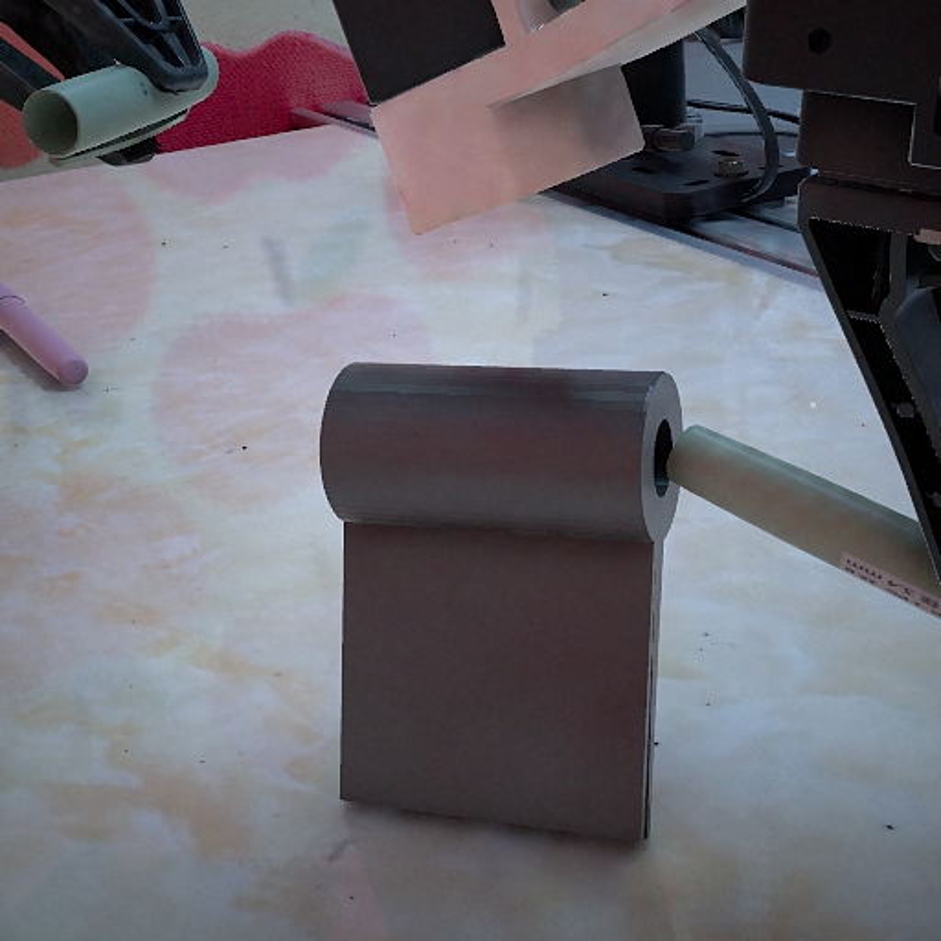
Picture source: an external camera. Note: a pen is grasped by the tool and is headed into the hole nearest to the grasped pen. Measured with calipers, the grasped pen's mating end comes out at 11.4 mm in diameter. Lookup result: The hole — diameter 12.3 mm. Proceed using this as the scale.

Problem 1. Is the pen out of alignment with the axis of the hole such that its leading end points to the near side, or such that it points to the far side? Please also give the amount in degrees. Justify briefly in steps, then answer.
If it were straight, the pen would be seen about 77° from end-on
It's seen about 74° from end-on
Its tail end leans 77 - 74 = 3° to the near side, so its leading end points to the far side
Answer: far side, 3°
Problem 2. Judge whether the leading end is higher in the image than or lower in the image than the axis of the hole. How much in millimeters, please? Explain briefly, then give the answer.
Leading end at (678, 449), hole at (663, 458)
Gap along the axis ≈ 2.7 mm
Pushed straight in, it lands at (661, 449)
Its miss has a component of 9.1 px toward the top of the picture
Scale that way ≈ 6.41 px/mm
Offset = 9.1 / 6.41 = 1.4 mm
Answer: higher, 1.4 mm
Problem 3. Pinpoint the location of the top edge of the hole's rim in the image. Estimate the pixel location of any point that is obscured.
(665, 418)
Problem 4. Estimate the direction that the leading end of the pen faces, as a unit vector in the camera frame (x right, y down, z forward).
[-0.82, -0.42, 0.38]
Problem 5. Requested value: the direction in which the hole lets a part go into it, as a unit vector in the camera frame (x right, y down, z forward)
[-0.93, -0.05, 0.36]
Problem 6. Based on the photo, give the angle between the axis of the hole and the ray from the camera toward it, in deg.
76°
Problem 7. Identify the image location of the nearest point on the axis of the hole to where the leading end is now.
(679, 459)
